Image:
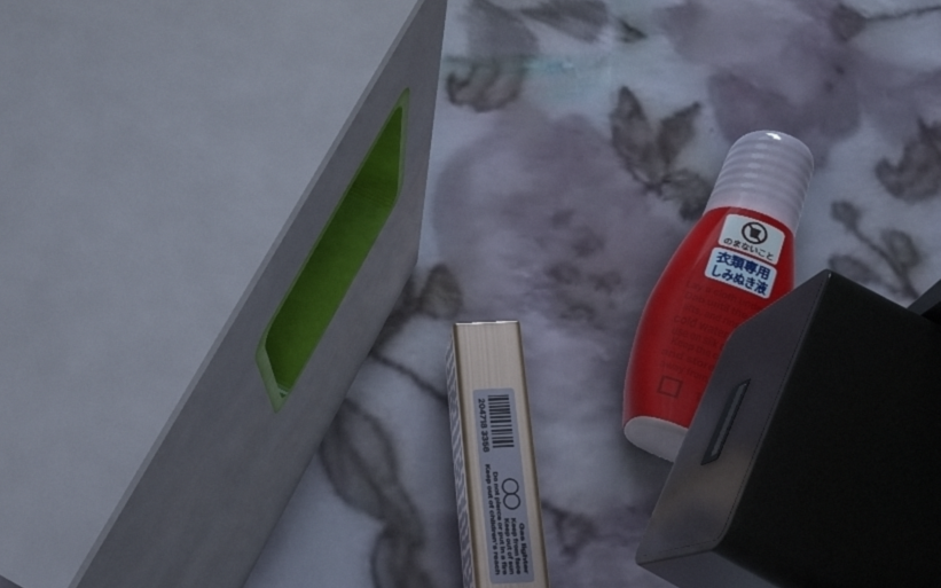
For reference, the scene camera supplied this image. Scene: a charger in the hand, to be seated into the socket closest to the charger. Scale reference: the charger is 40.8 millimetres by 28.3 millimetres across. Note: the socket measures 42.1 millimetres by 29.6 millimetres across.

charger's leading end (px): (724, 421)
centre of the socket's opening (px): (339, 258)
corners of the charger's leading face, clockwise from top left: (728, 329), (833, 259), (719, 547), (627, 565)
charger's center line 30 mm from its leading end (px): (930, 531)
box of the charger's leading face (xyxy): [627, 259, 833, 565]
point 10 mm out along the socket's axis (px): (398, 285)
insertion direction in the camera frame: [-0.89, -0.42, 0.17]
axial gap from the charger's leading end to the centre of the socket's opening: 59.2 mm
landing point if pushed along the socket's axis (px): (333, 243)
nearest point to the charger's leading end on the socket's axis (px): (707, 427)
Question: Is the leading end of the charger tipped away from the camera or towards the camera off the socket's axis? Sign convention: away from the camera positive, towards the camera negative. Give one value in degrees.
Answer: -5
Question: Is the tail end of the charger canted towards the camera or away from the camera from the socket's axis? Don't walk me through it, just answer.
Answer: away
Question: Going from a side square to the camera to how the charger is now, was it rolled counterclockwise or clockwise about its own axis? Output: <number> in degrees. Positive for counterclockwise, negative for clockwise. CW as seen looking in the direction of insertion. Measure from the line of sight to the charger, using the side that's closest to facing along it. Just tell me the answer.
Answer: -24
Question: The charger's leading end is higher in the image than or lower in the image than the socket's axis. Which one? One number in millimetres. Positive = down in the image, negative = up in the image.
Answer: -1.7
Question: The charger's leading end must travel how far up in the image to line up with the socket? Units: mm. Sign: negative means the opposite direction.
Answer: -1.7
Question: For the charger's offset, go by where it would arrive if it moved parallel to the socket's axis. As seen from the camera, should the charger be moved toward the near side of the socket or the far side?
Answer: far
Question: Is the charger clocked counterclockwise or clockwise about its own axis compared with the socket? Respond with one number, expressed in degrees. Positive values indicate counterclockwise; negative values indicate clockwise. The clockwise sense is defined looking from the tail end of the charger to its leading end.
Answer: -1
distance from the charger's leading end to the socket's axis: 8.0 mm
